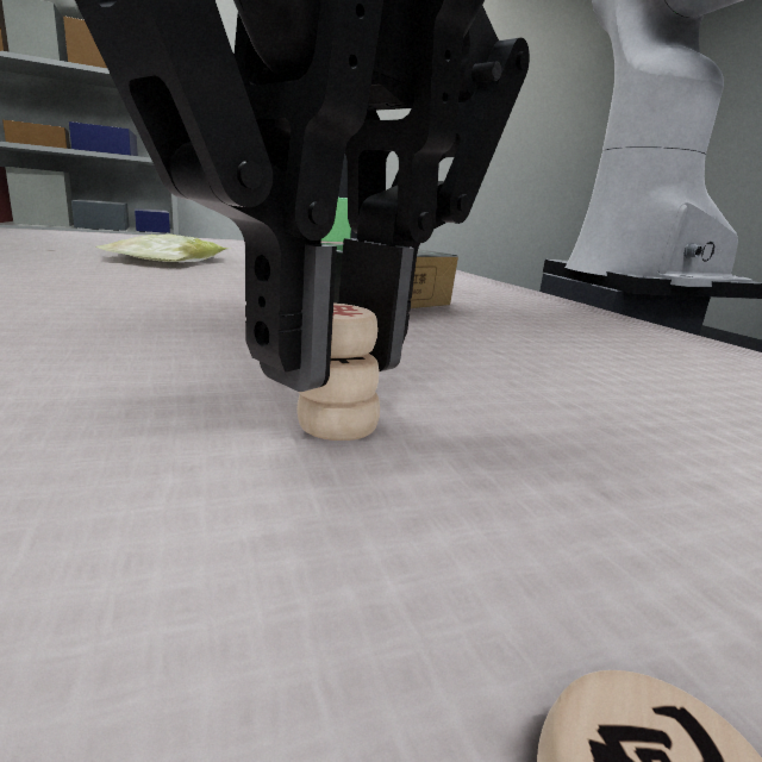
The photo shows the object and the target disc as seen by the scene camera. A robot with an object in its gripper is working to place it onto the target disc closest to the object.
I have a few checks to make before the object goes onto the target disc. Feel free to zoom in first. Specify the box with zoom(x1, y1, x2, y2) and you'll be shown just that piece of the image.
zoom(240, 220, 420, 400)
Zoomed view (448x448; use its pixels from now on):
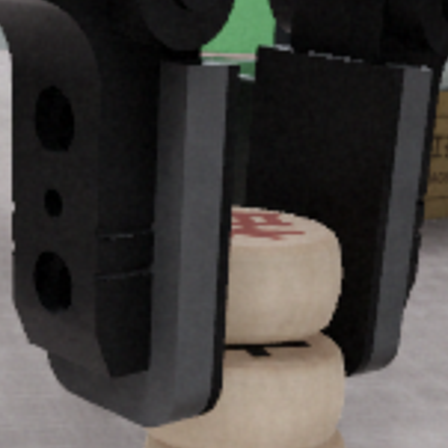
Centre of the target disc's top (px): x=242, y=338
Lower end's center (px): x=231, y=316
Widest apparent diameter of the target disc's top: 200 px
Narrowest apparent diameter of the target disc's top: 57 px
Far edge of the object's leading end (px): x=233, y=289
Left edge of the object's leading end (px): x=130, y=308
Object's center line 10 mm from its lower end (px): x=237, y=231
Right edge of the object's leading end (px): x=331, y=323
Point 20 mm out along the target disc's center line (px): x=252, y=165
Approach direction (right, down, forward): [-0.08, 0.94, 0.32]
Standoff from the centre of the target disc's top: 2.1 mm
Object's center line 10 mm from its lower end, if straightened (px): x=236, y=231
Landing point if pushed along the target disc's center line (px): x=230, y=333
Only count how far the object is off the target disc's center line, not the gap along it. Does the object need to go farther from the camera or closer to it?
Closer to the camera, by 2.1 mm.
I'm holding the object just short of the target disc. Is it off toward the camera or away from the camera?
It's off away from the camera.
